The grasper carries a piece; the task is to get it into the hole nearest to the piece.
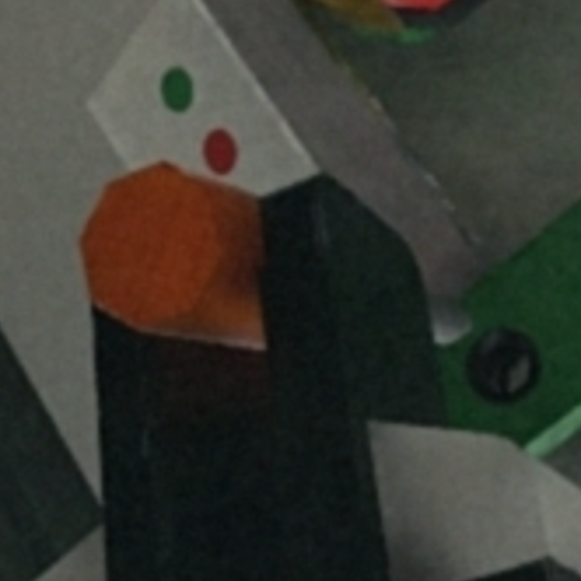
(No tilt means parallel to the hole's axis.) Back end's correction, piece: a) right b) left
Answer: a

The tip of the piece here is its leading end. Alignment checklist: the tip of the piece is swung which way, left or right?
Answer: right

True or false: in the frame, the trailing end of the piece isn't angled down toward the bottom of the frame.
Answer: False

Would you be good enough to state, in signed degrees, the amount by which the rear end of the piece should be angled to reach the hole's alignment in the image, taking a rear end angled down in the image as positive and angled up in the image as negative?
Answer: -2°

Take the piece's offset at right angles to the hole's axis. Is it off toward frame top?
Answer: Yes

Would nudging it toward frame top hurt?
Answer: Yes
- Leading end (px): (461, 323)
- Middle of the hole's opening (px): (502, 366)
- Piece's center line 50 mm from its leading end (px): (284, 279)
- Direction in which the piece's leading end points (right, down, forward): [0.38, 0.20, 0.90]
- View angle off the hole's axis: 11 deg

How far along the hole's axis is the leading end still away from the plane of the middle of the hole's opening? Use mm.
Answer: Unclear when looking along the axis: roughly 7 to 29 mm. A look from the side would help.
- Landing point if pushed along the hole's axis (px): (486, 339)
